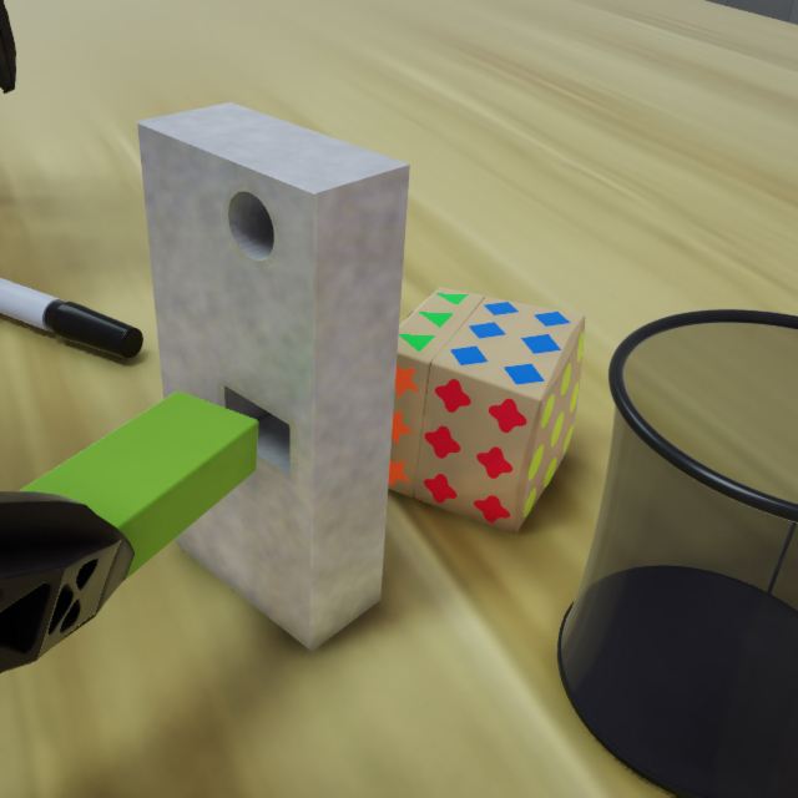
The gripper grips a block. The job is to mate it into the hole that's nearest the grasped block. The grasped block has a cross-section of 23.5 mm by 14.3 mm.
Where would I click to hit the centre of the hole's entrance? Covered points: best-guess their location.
(256, 430)
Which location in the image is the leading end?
(217, 429)
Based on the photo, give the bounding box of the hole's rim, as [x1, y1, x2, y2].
[224, 385, 290, 476]
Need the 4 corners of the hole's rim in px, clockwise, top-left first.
(224, 385), (289, 425), (290, 476), (226, 434)
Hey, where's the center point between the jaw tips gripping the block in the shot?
(69, 540)
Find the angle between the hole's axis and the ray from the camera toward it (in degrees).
58°
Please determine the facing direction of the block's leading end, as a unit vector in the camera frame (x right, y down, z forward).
[0.42, -0.40, 0.81]
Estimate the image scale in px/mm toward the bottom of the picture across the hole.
4.0
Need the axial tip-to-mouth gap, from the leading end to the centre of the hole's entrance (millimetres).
10.5 mm
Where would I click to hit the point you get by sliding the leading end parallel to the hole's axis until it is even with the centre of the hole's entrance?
(251, 413)
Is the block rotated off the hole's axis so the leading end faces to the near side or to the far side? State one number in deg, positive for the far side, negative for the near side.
15
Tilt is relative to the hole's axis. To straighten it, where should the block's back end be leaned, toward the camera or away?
It should be leaned away from the camera.
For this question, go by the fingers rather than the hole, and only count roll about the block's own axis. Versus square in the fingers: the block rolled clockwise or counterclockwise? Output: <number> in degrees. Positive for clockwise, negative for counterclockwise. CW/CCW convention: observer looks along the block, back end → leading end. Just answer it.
1
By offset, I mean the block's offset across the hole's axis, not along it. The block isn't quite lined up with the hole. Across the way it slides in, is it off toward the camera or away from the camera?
toward
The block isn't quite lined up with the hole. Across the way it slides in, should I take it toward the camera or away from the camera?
away
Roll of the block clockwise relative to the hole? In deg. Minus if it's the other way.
1
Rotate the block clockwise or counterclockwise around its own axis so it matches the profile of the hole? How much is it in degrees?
counterclockwise, 1°
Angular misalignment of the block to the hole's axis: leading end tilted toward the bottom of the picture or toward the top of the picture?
up
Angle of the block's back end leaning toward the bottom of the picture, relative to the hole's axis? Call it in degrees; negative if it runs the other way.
7
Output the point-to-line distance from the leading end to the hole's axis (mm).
4.6 mm
